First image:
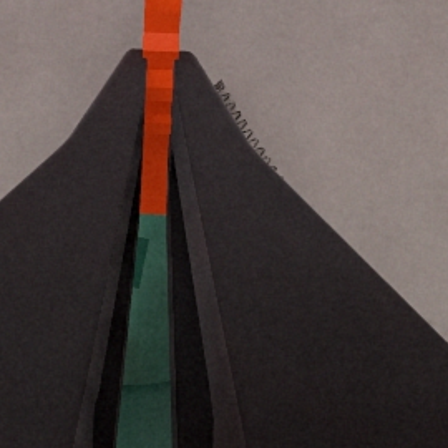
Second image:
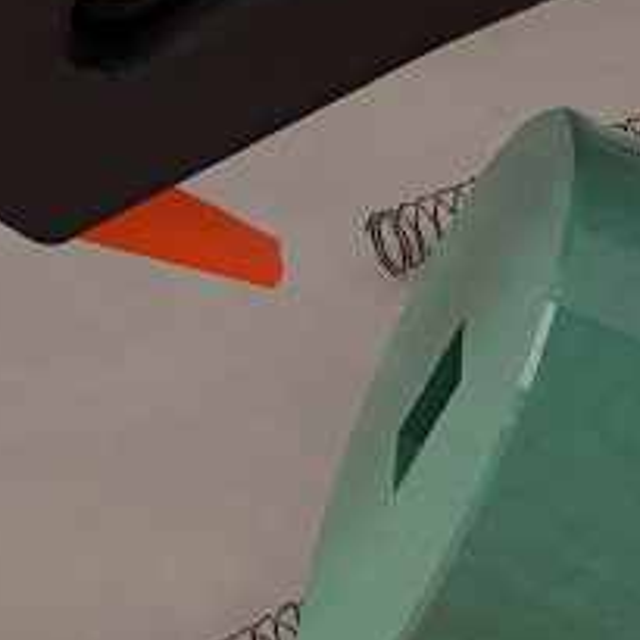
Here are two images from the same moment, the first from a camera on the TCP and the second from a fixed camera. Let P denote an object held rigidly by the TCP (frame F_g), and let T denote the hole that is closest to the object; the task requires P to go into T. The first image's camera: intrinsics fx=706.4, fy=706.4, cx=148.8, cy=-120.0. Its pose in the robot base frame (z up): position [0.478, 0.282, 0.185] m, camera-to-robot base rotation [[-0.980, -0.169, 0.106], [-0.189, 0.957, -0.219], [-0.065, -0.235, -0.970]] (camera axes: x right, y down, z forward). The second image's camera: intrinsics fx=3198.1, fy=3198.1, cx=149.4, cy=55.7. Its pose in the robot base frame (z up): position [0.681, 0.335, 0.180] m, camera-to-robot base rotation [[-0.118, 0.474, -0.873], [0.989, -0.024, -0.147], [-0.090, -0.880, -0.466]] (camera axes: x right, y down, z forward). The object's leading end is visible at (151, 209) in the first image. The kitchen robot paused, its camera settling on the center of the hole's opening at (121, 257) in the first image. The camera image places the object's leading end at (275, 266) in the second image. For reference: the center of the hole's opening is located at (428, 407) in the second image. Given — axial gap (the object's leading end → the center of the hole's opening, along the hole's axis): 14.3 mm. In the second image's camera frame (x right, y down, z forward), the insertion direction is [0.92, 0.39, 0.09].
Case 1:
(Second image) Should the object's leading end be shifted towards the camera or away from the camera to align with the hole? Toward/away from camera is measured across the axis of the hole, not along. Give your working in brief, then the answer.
The second image: leading end at (275, 266), hole at (428, 407)
The first image: leading end at (151, 209), hole at (121, 257)
Let g be the gap along the axis, d the offset away from the second image's camera, and s the offset downward in the second image
s ≈ -5.2 mm
In the second image it looks 14.3 mm out along the axis: 0.98 g + 0.21 d = 14.3
In the first image it looks 3.8 mm across the axis (right is positive): 0.88 d - 0.47 s = 3.8
Solving: g = 14.3 mm, d = 1.5 mm
Answer: towards

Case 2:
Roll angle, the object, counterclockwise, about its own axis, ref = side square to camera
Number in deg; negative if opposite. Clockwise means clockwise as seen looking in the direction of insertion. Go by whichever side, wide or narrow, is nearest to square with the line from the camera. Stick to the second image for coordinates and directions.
-22

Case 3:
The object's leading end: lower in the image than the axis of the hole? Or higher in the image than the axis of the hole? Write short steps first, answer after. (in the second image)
Leading end at (275, 266), hole at (428, 407)
Gap along the axis ≈ 14.3 mm
Pushed straight in, it lands at (451, 340)
Its miss has a component of 70.2 px up in the image
Scale that way ≈ 13.57 px/mm
Offset = 70.2 / 13.57 = 5.2 mm
Answer: higher

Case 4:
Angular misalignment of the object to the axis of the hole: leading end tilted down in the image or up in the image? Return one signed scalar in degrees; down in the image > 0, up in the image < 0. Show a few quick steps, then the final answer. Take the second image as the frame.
Leading end at (275, 266)
10 mm back along its center line: (158, 206)
If it were straight, that would be at (151, 213)
The difference has a component of 8.8 px up in the image
At about 13.67 px/mm, that's 8.8 / 13.67 = 0.6 mm
Its back end leans asin(0.6 / 10) = 3° that way, so its leading end points down in the image
Answer: 3

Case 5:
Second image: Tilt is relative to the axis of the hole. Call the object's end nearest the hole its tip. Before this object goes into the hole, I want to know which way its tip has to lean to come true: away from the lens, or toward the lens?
Toward the lens

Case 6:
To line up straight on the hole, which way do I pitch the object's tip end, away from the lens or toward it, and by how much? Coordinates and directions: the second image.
Toward the lens, 8°

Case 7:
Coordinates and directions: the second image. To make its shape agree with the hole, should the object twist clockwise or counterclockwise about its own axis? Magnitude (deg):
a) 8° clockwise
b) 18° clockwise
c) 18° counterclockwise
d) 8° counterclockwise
a

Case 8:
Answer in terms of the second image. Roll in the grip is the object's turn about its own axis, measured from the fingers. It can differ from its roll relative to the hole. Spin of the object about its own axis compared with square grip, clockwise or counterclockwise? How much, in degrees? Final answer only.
1° counterclockwise

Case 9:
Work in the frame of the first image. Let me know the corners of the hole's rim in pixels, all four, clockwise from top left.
(105, 229), (149, 239), (139, 288), (91, 277)

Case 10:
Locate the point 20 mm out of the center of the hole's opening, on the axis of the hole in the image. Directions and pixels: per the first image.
(136, 162)

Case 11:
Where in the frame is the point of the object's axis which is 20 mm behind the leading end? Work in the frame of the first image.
(157, 114)

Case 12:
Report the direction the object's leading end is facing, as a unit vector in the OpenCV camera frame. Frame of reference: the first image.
[-0.04, 0.93, 0.37]

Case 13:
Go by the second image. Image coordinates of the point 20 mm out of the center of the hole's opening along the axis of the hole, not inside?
(179, 302)

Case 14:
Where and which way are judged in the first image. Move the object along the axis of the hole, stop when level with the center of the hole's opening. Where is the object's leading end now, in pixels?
(140, 278)

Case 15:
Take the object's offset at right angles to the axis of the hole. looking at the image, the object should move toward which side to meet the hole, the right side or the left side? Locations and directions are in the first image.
the left side

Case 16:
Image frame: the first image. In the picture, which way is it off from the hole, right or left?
right
